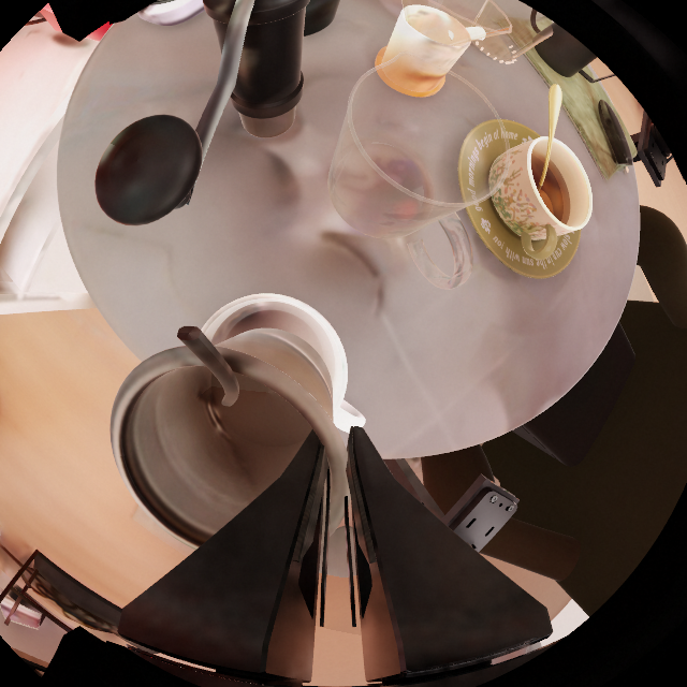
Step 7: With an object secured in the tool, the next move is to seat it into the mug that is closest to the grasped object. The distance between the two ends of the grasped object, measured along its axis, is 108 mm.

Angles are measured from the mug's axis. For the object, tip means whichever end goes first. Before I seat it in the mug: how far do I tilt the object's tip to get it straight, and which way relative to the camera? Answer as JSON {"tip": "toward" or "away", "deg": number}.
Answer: {"tip": "away", "deg": 5}
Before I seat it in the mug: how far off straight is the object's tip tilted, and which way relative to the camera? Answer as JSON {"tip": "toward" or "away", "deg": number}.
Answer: {"tip": "toward", "deg": 5}
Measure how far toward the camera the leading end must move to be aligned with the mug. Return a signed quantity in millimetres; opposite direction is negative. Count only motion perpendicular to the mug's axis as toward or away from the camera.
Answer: 2
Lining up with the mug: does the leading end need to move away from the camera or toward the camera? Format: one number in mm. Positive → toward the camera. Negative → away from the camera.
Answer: 2
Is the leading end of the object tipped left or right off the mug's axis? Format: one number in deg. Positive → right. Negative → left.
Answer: 7
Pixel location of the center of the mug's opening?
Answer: x=267, y=376
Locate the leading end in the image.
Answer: x=269, y=391
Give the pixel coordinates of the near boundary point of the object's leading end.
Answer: x=287, y=331
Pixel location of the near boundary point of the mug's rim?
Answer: x=290, y=301
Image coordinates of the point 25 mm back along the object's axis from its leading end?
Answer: x=258, y=408
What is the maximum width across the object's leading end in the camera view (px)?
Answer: 126
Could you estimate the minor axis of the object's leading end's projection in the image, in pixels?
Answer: 115
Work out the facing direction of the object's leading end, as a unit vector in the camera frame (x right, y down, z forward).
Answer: [-0.02, -0.18, 0.98]
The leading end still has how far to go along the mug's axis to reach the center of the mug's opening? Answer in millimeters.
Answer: Hard to tell from this far: about 13 to 34 mm. A closer look would settle it.
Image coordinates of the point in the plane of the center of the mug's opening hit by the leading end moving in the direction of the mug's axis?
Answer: x=271, y=381
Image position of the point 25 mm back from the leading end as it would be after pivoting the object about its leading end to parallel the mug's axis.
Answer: x=265, y=406
